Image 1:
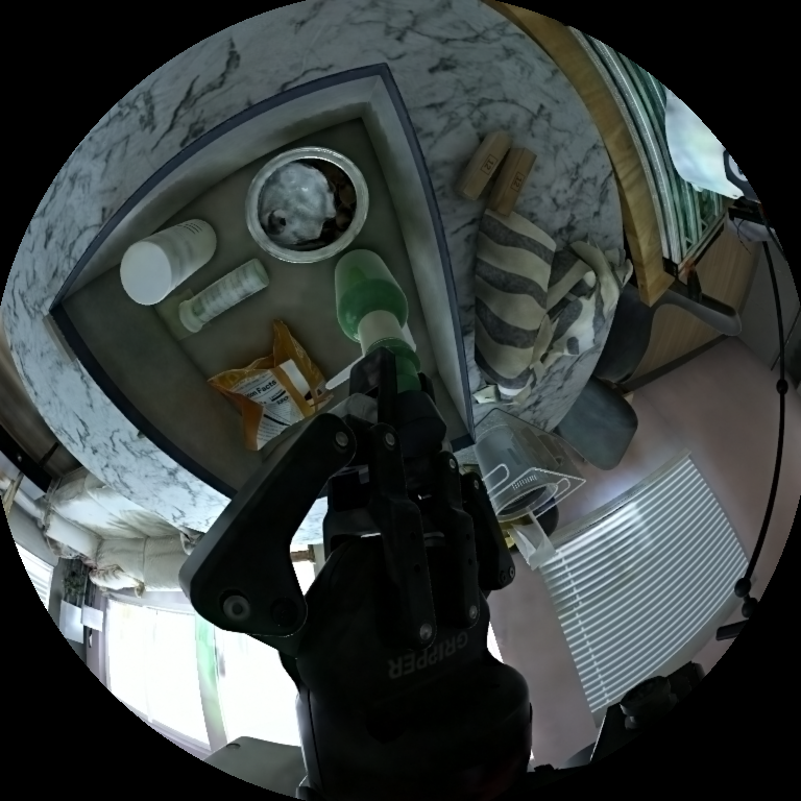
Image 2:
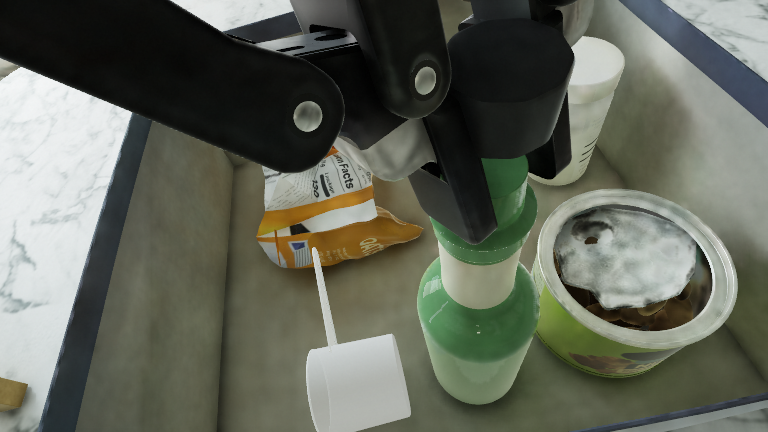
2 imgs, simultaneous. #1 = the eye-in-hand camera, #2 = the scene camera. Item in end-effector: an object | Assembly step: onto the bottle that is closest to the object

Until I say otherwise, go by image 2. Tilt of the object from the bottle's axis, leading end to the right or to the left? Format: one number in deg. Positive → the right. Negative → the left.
-1

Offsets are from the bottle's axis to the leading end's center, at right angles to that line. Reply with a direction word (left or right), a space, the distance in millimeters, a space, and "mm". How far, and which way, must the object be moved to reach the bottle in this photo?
left 2.2 mm

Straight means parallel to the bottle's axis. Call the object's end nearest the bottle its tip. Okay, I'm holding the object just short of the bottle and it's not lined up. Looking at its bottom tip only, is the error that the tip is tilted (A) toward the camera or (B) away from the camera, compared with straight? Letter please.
B

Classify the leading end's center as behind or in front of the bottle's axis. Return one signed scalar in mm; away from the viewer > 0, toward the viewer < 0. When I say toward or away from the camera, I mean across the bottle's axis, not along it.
+0.6
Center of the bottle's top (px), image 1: [399, 392]
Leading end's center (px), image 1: [406, 411]
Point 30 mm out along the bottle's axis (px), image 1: [417, 445]
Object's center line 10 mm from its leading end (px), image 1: [414, 429]
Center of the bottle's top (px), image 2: [483, 165]
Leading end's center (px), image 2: [497, 117]
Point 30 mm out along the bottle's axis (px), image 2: [489, 48]
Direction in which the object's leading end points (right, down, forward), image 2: [0.16, 0.50, 0.85]
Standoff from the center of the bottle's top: 14.1 mm
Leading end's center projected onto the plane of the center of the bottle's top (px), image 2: [493, 163]
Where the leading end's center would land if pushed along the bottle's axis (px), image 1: [398, 388]

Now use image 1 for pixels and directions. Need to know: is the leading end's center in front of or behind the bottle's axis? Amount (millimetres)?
2.3 mm in front

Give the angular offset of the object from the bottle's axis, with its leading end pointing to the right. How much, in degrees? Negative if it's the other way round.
-4

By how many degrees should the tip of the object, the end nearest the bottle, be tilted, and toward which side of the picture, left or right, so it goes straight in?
4° to the right
